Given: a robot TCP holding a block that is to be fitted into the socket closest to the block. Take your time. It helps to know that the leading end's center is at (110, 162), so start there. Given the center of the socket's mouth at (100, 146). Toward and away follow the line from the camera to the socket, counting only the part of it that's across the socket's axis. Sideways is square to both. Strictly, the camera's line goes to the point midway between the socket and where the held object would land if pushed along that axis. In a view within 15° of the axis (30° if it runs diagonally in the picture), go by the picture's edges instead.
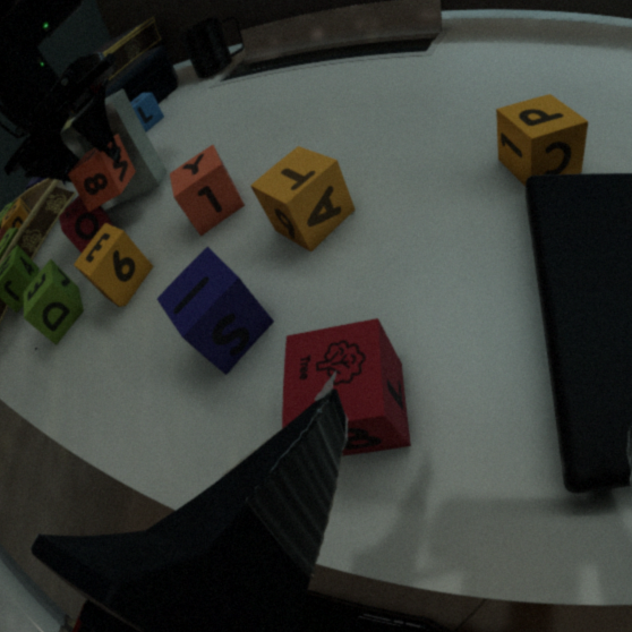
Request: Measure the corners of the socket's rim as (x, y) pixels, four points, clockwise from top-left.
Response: (76, 137), (104, 120), (124, 156), (96, 170)

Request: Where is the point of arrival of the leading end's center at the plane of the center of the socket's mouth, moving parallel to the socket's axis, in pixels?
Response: (116, 153)

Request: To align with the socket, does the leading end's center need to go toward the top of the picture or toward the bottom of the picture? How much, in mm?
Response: Up, 22.2 mm

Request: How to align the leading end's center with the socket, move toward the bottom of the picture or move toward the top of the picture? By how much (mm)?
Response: Up, 22.2 mm

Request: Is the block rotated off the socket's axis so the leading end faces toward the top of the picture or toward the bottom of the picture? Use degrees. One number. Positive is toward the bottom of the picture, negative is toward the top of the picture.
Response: 4

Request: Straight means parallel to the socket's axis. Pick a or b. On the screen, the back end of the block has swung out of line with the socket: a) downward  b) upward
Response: b

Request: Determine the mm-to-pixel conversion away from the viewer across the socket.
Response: 0.7

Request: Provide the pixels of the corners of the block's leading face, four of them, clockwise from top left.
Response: (86, 152), (118, 133), (136, 171), (104, 188)

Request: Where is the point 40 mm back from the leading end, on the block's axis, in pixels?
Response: (97, 179)

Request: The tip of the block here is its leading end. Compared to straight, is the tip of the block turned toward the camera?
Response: No

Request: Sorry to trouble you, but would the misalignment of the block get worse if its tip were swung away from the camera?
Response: Yes

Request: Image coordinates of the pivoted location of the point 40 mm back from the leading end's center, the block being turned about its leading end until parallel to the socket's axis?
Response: (96, 185)

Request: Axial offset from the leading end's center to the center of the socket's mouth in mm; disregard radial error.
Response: 16.4 mm

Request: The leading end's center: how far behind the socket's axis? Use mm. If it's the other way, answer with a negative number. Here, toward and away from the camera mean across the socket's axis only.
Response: -8.6

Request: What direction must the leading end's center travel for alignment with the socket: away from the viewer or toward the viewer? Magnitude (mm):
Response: Away, 8.6 mm
